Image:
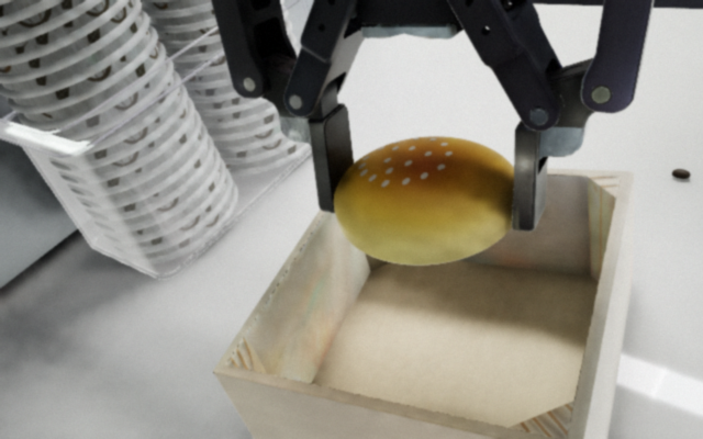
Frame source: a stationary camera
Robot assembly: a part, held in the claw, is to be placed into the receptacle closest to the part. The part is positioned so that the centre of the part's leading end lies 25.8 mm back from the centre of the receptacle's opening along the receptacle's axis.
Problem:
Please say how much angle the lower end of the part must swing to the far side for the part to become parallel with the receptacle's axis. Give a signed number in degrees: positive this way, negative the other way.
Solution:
2
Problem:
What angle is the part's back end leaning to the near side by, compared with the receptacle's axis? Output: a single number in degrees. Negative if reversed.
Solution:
-2
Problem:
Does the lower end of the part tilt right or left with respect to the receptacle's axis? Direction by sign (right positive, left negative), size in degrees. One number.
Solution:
-6
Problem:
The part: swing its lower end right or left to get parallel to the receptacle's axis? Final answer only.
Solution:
right
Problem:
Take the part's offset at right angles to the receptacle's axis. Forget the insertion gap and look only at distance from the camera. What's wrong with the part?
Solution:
Too far from the camera.
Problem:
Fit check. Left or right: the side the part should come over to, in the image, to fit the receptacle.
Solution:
Left
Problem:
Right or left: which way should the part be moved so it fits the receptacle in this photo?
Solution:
left
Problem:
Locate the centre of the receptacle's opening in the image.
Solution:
(432, 267)
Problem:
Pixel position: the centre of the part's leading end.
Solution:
(427, 206)
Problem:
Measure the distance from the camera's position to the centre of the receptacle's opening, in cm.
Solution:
26.2 cm
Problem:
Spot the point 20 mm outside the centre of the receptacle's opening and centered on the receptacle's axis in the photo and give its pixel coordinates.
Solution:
(423, 229)
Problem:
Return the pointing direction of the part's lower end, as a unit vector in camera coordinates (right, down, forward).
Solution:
[0.15, 0.79, 0.60]
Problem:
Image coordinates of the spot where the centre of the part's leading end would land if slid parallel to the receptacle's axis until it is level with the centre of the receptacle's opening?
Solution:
(439, 256)
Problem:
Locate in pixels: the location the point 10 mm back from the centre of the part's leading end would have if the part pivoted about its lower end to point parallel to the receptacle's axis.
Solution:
(422, 185)
